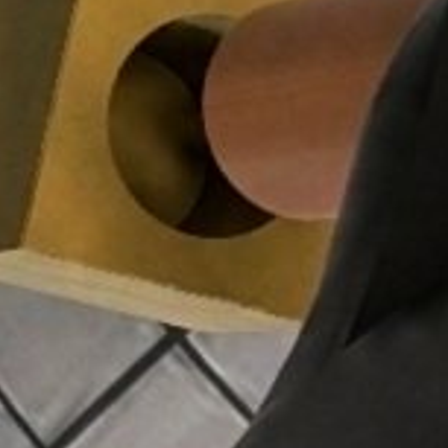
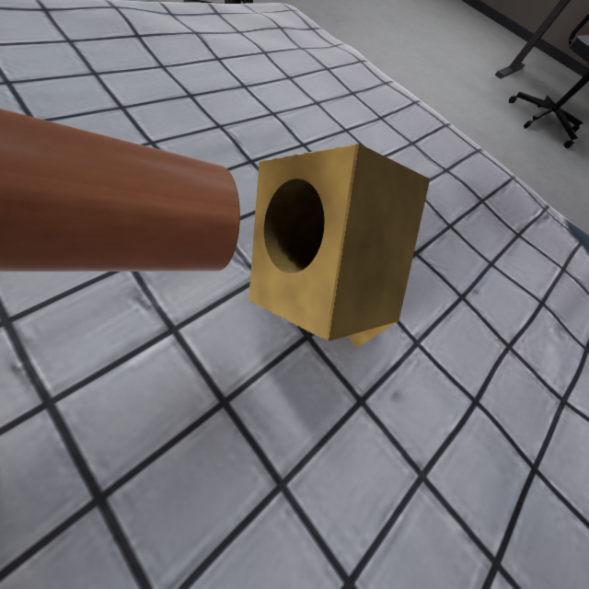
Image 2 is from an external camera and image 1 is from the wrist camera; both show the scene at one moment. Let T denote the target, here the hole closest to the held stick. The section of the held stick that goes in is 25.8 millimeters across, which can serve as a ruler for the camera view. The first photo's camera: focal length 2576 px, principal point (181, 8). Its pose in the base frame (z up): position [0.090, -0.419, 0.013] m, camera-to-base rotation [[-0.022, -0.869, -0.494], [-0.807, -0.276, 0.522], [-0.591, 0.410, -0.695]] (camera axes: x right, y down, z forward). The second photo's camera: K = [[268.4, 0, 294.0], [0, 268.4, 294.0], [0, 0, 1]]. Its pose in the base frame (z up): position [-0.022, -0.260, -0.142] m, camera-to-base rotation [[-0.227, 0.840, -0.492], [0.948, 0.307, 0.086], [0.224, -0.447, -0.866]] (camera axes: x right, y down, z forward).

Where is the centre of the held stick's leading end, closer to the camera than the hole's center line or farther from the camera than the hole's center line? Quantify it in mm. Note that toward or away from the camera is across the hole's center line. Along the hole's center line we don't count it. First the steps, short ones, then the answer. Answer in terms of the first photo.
The first photo: leading end at (302, 108), hole at (213, 125)
The second photo: leading end at (217, 220), hole at (290, 227)
Let g be the gap along the axis, d the offset away from the first photo's camera, and s the offset downward in the first photo
s ≈ 0.4 mm
In the first photo it looks 10.4 mm out along the axis: 0.39 g + 0.92 d = 10.4
In the second photo it looks 18.6 mm out along the axis: 0.76 g + 0.58 d + 0.29 s = 18.6
Solving: g = 23.2 mm, d = 1.5 mm
=> 1.5 mm farther
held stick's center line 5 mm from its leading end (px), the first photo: (322, 105)
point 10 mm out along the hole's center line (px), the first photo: (245, 118)
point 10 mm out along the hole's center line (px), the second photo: (263, 224)
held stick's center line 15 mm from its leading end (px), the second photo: (152, 212)
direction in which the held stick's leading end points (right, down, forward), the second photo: [0.78, -0.06, 0.62]
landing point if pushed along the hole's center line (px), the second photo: (287, 228)
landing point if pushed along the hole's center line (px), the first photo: (225, 126)
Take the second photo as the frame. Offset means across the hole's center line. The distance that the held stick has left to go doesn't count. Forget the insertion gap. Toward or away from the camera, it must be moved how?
Toward the camera
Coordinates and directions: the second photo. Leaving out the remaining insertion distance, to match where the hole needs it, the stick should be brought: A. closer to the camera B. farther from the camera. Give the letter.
A
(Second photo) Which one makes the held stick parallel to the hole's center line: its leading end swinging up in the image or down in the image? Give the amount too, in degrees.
0°
